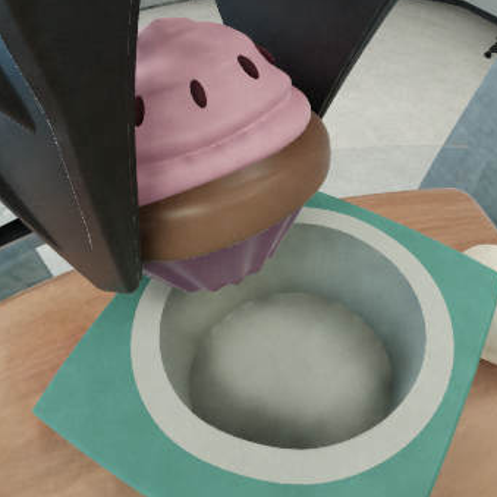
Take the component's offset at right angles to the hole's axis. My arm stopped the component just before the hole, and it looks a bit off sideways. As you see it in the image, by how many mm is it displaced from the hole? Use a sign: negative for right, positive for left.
+15.0 mm
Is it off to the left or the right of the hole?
left
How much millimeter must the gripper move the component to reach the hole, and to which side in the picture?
15.0 mm to the right
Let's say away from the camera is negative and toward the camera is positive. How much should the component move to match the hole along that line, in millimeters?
+18.2 mm
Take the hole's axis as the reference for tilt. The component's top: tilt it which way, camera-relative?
Toward the camera.
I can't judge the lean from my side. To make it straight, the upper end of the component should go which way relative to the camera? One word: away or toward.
toward
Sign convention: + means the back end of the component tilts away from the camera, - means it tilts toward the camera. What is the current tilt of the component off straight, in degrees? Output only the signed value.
+7
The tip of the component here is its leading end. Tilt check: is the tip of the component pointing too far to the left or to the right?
right
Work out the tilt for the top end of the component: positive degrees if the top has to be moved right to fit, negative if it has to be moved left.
+6°
